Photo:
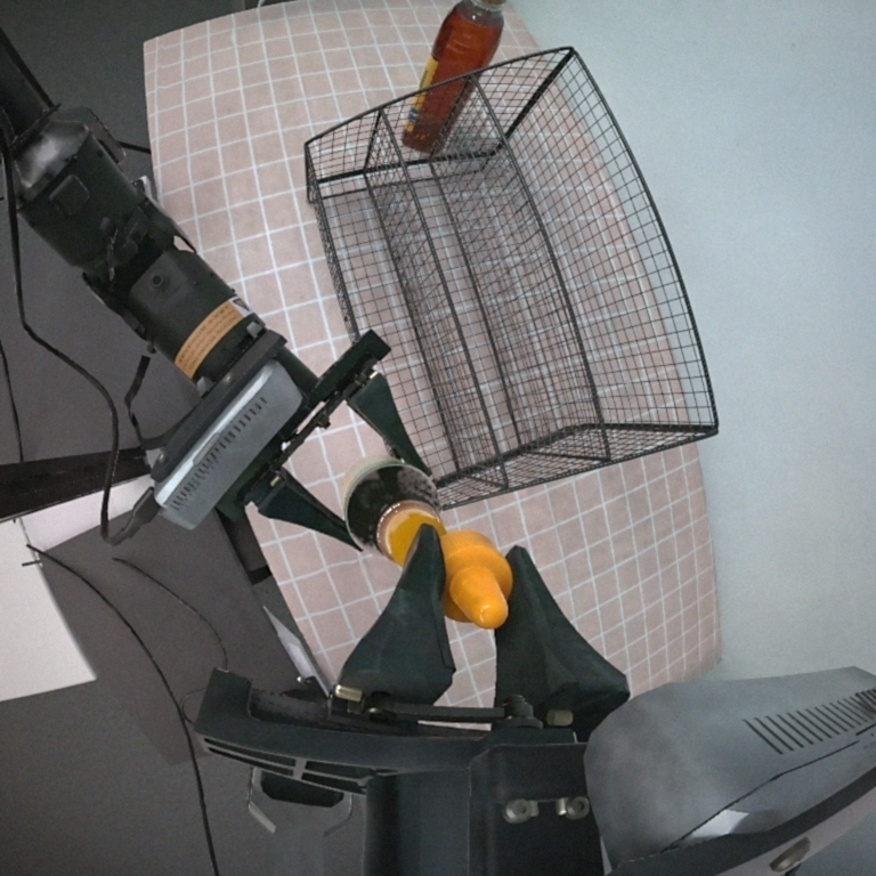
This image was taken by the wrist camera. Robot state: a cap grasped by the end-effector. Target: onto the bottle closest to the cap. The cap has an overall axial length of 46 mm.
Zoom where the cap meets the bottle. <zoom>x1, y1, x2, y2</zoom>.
<zoom>350, 480, 600, 730</zoom>
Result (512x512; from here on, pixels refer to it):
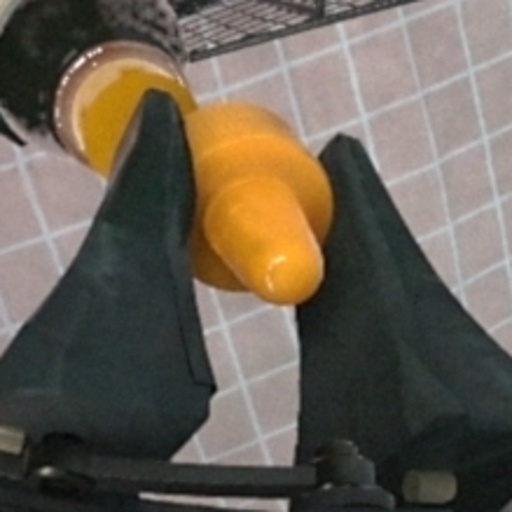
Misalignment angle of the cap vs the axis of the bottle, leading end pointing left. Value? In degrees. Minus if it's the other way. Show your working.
Leading end at [228, 180]
30 mm back along its center line: [264, 241]
If it were straight, that would be at [285, 236]
The difference has a component of 19.9 px left
At about 5.91 px/mm, that's 19.9 / 5.91 = 3.4 mm
Its rear end leans asin(3.4 / 30) = 7° that way, so its leading end points right
So: -7
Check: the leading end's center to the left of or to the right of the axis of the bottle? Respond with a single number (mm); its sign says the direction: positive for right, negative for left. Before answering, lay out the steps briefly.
Leading end at [228, 180], bottle at [143, 132]
Gap along the axis ≈ 19.3 mm
Pushed straight on, it lands at [200, 153]
Its miss has a component of 57.1 px right
Scale that way ≈ 4.68 px/mm
Offset = 57.1 / 4.68 = 12.2 mm
So: 12.2
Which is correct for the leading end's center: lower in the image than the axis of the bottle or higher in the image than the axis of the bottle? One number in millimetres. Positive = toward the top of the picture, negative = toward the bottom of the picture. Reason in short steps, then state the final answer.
Leading end at [228, 180], bottle at [143, 132]
Gap along the axis ≈ 19.3 mm
Pushed straight on, it lands at [200, 153]
Its miss has a component of 25.1 px toward the bottom of the picture
Scale that way ≈ 4.59 px/mm
Offset = 25.1 / 4.59 = 5.5 mm
So: -5.5
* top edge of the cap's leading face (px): [229, 101]
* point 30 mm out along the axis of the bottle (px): [180, 175]
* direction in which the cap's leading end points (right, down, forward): [-0.14, -0.04, 0.99]
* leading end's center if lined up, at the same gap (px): [165, 158]
